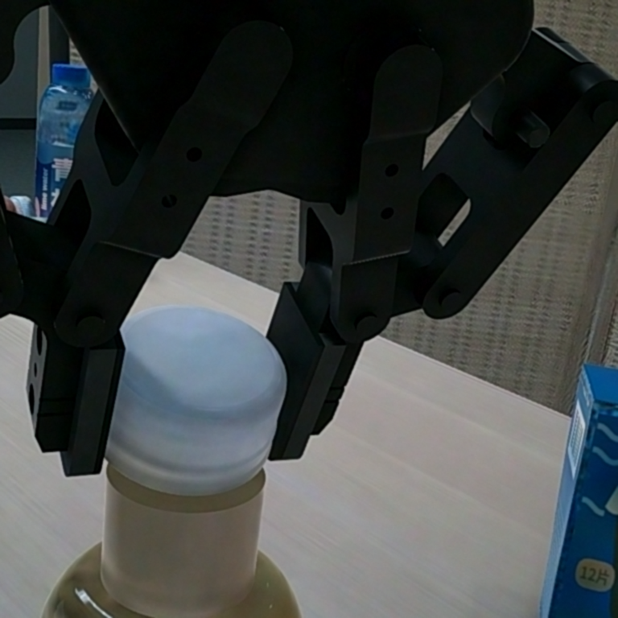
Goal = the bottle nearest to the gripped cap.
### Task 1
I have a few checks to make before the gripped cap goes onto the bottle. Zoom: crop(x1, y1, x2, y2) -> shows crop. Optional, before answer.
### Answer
crop(0, 270, 340, 610)
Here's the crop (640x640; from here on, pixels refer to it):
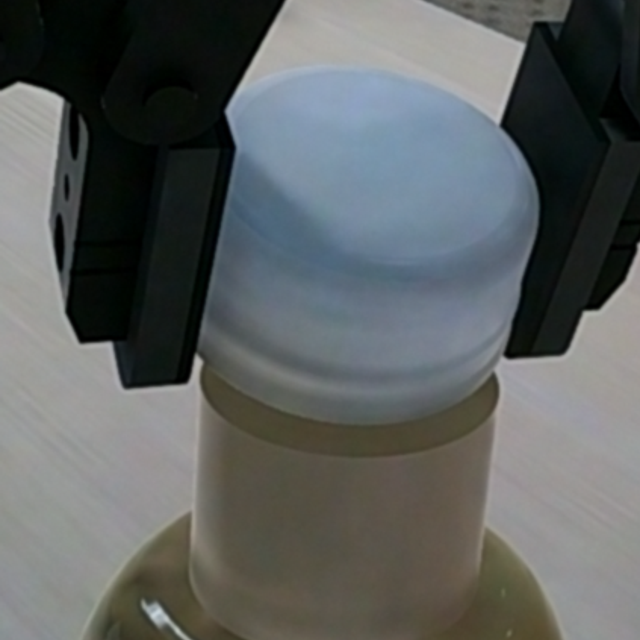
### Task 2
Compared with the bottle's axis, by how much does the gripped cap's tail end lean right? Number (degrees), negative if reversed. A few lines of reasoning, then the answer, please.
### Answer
Lower end at [341, 295]
20 mm back along its center line: [374, 167]
If it were straight, that would be at [354, 139]
The difference has a component of 22.0 px right
At about 8.8 px/mm, that's 22.0 / 8.8 = 2.5 mm
Its tail end leans asin(2.5 / 20) = 7° that way, so its lower end points left
Answer: 7
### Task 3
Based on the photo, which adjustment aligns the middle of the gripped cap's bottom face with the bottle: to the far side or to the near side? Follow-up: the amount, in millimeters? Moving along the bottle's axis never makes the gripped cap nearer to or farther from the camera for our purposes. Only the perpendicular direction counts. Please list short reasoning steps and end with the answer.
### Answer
Lower end at [341, 295], bottle at [351, 378]
Gap along the axis ≈ 8.1 mm
Pushed straight on, it lands at [336, 356]
Its miss has a component of 21.0 px to the far side
Scale that way ≈ 4.03 px/mm
Offset = 21.0 / 4.03 = 5.2 mm
Answer: 5.2 mm to the near side
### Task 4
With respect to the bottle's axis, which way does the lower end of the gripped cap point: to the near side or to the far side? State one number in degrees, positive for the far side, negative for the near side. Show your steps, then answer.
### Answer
If it were straight, the gripped cap would be seen about 64° from end-on
It's seen about 47° from end-on
Its tail end leans 64 - 47 = 17° to the near side, so its lower end points to the far side
Answer: 17
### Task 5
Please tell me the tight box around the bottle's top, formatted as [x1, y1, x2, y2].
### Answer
[200, 310, 500, 457]
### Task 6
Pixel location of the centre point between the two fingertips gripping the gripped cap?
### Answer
[341, 285]
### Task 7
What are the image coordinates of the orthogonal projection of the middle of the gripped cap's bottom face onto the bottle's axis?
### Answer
[357, 316]
